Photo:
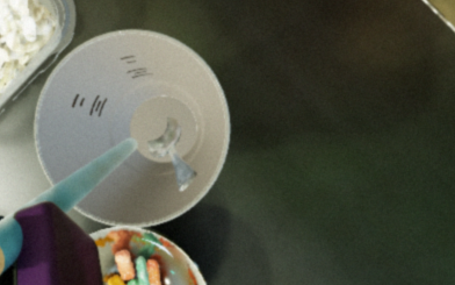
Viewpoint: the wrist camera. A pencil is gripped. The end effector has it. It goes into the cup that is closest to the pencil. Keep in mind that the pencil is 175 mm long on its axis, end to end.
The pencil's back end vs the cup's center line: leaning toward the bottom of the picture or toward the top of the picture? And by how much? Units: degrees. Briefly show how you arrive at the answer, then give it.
Leading end at [130, 144]
50 mm back along its center line: [112, 158]
If it were straight, that would be at [107, 149]
The difference has a component of 8.4 px toward the bottom of the picture
At about 2.6 px/mm, that's 8.4 / 2.6 = 3.2 mm
Its back end leans asin(3.2 / 50) = 4° that way, so its leading end points toward the top of the picture
Answer: Down, 4 degrees
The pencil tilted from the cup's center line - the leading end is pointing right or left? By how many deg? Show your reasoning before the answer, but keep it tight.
Leading end at [130, 144]
50 mm back along its center line: [112, 158]
If it were straight, that would be at [107, 149]
The difference has a component of 5.0 px right
At about 2.55 px/mm, that's 5.0 / 2.55 = 2.0 mm
Its back end leans asin(2.0 / 50) = 2° that way, so its leading end points left
Answer: Left, 2 degrees
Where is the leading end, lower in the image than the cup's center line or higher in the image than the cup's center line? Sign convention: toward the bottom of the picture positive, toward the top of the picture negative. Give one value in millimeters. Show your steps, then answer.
Leading end at [130, 144], cup at [125, 130]
Gap along the axis ≈ 3.4 mm
Pushed straight in, it lands at [132, 144]
Its miss has a component of 14.1 px toward the bottom of the picture
Scale that way ≈ 2.02 px/mm
Offset = 14.1 / 2.02 = 7.0 mm
Answer: +7.0
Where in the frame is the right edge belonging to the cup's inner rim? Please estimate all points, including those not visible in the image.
[226, 130]
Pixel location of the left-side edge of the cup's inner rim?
[36, 129]
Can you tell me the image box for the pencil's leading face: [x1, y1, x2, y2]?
[123, 137, 137, 151]
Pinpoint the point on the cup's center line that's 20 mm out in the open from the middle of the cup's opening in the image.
[117, 130]
